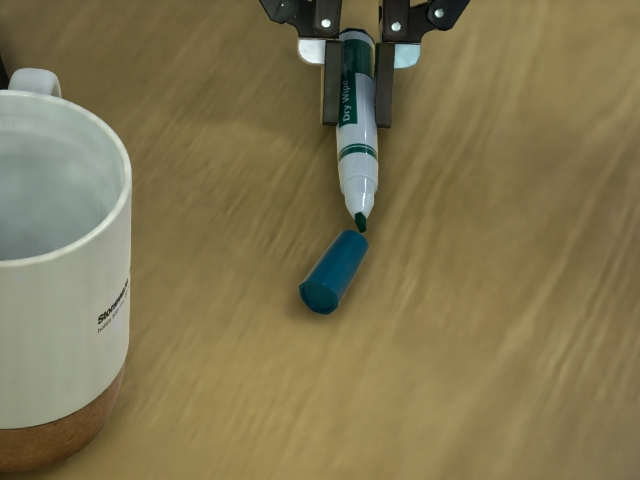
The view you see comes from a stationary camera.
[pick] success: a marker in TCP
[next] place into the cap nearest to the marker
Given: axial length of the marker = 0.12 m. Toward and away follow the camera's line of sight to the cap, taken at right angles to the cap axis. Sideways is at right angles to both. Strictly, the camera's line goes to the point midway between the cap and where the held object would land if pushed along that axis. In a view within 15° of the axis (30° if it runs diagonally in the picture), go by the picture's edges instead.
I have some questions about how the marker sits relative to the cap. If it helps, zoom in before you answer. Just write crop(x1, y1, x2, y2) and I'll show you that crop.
crop(310, 170, 420, 280)
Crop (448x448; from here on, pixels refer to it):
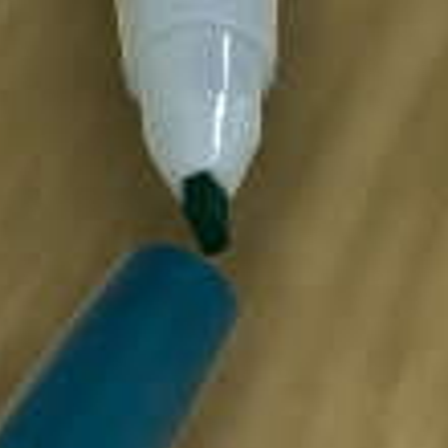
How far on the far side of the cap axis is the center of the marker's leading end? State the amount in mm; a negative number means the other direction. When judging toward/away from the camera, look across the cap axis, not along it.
-0.6
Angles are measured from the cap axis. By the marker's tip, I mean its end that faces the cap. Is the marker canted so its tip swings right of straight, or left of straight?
Right
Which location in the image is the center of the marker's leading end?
(211, 245)
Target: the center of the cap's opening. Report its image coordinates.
(177, 296)
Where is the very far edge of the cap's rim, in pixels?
(153, 332)
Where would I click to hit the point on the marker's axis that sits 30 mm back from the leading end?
(202, 41)
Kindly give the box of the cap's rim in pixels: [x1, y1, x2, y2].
[119, 246, 235, 346]
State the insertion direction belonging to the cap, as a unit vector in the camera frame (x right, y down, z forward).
[-0.42, 0.62, -0.66]
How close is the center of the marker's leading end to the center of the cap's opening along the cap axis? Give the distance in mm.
7.9 mm
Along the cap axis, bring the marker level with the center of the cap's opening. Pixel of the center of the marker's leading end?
(179, 293)
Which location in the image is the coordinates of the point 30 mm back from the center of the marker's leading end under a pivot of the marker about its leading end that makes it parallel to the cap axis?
(328, 67)
